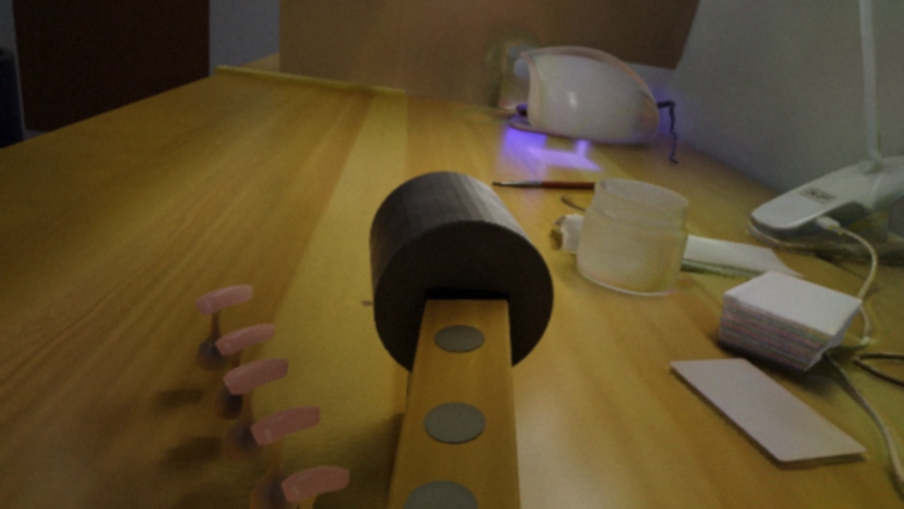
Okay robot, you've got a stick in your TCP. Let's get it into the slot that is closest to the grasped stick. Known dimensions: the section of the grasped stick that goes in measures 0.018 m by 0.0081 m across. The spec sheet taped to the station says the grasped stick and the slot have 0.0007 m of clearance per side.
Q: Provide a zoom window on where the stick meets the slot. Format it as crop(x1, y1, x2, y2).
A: crop(350, 219, 640, 509)
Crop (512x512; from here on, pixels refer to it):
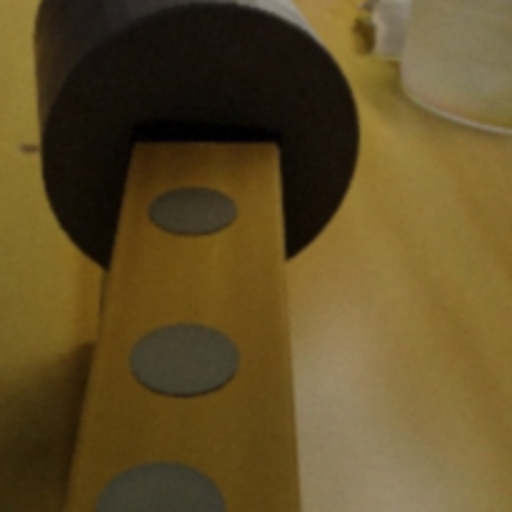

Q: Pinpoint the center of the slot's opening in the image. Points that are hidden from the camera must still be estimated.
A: (204,156)

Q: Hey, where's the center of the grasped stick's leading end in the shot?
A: (205,167)

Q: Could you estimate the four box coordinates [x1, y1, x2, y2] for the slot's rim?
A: [124, 118, 284, 193]

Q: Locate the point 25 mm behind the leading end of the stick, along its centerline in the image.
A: (198,284)

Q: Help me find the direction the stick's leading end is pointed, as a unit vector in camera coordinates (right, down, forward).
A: [0.05, -0.40, 0.91]

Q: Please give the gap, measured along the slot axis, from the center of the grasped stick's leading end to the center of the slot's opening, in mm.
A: 2.3

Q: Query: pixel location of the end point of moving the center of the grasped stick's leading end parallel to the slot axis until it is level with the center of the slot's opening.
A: (202,158)

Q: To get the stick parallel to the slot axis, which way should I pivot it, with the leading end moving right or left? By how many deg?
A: 11° left

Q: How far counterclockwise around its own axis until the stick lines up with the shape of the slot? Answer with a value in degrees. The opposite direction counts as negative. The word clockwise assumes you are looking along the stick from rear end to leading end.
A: -9

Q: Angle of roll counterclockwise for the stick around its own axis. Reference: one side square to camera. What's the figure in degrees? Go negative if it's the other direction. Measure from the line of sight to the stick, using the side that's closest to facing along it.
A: +4
